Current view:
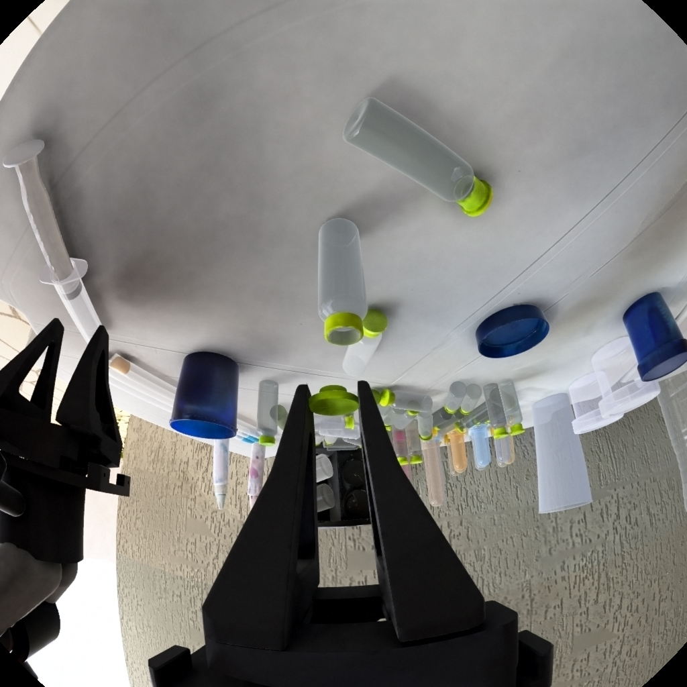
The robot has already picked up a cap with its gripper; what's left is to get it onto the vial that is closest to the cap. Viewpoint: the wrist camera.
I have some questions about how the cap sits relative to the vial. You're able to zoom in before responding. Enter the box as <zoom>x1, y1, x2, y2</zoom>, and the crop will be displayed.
<zoom>250, 290, 390, 430</zoom>
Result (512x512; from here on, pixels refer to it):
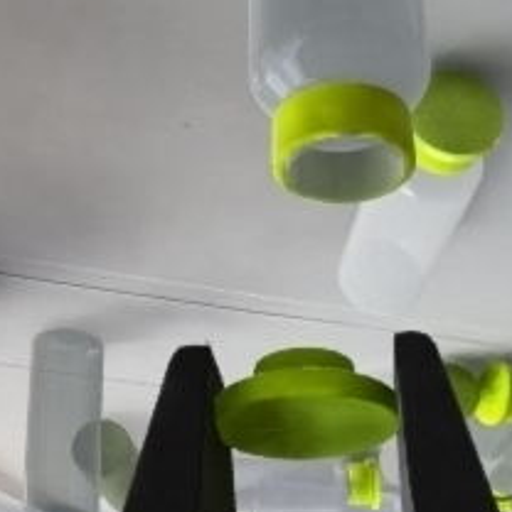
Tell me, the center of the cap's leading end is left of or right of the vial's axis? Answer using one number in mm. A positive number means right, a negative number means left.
-4.9
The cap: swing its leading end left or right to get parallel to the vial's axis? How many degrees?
0 deg
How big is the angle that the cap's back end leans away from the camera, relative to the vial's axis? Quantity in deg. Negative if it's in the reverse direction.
-2
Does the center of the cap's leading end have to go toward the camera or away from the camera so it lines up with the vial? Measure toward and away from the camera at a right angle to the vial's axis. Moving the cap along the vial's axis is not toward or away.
toward
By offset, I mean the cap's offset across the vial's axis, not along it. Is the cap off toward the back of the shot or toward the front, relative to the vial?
Toward the back
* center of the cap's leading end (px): [304, 366]
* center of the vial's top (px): [345, 170]
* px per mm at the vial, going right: 10.1
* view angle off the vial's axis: 58 deg
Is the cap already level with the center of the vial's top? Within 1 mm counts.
no
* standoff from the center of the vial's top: 18.6 mm
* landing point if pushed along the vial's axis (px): [297, 197]
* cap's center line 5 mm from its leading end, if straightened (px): [306, 415]
